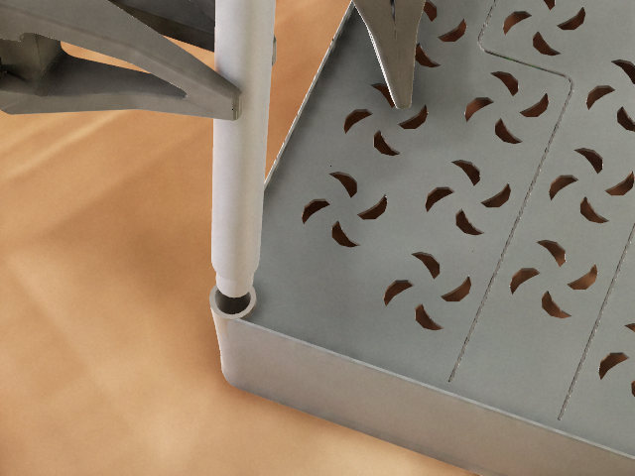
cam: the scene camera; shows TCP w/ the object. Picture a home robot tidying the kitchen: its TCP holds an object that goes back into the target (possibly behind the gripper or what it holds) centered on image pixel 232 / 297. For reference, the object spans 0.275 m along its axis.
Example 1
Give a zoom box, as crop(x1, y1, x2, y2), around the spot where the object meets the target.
crop(160, 210, 340, 390)
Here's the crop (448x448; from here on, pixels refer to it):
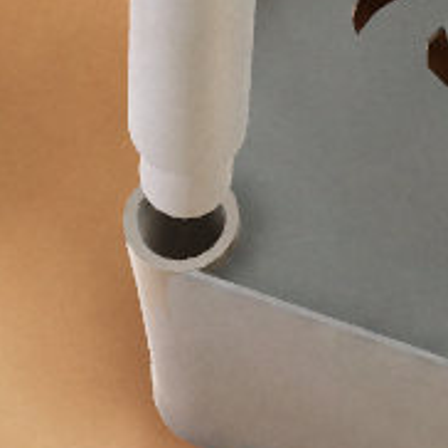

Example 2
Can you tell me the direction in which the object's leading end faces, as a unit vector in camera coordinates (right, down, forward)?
[-0.05, 0.42, 0.91]

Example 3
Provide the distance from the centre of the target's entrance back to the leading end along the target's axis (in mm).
29.3

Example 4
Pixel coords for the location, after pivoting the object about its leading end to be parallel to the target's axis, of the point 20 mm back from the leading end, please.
(170, 109)

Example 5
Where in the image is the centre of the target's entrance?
(181, 218)

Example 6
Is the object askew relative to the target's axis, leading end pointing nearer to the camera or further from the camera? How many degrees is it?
4.1° further

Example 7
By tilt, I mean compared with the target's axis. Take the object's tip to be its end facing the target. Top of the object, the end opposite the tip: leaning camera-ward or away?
Camera-ward

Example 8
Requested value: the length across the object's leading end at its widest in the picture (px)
91

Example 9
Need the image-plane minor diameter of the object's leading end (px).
83

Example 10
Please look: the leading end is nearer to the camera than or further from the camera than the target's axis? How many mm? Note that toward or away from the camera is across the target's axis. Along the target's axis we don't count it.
8.5 mm nearer

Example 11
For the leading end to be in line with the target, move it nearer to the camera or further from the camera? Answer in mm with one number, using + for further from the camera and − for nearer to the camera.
+8.5

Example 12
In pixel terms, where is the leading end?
(185, 175)

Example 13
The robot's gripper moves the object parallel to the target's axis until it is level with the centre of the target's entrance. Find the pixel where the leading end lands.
(206, 268)

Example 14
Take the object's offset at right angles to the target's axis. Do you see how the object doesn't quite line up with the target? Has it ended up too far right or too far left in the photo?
It's ended up too far right.

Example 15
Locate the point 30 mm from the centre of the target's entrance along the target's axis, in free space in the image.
(159, 122)

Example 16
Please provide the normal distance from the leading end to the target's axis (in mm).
8.7
